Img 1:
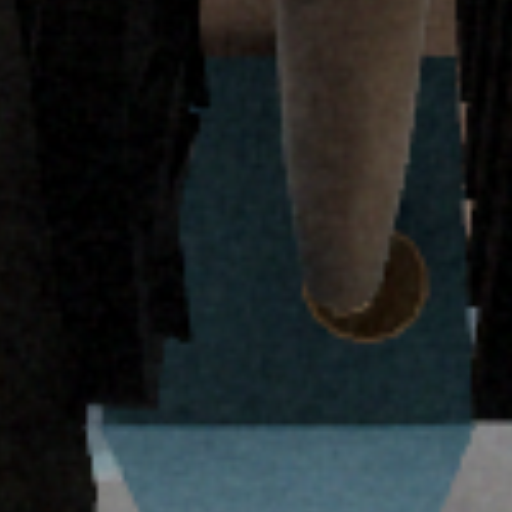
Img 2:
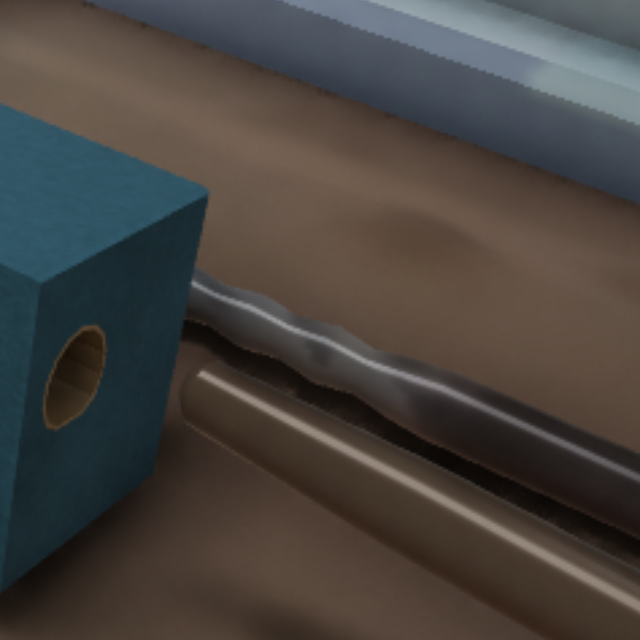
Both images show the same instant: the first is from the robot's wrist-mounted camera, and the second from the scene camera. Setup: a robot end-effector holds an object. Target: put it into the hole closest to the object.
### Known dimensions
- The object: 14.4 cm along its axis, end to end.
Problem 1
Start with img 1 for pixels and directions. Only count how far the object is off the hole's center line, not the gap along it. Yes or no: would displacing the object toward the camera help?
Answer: No
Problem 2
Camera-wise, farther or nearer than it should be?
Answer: Nearer
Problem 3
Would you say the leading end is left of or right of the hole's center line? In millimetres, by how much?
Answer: Left, 2 mm
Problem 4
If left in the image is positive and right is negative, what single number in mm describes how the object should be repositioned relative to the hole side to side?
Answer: -2 mm
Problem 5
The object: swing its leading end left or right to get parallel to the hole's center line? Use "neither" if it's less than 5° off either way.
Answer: neither
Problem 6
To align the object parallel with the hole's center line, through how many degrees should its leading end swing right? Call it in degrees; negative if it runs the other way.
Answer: -1
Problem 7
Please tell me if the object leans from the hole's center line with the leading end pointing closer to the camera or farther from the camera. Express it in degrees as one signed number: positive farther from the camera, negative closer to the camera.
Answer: -5
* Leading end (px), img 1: (341, 280)
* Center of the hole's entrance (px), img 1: (363, 281)
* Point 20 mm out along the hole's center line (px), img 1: (372, 191)
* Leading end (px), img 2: (186, 384)
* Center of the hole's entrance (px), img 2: (76, 378)
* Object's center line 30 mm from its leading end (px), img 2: (507, 561)
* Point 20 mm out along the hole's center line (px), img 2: (279, 473)
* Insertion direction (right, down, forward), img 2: [-0.84, -0.44, 0.32]
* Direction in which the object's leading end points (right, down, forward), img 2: [-0.83, -0.50, 0.26]
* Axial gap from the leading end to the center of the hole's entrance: 9 mm
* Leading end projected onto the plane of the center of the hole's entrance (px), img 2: (92, 341)
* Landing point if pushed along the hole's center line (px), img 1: (339, 317)
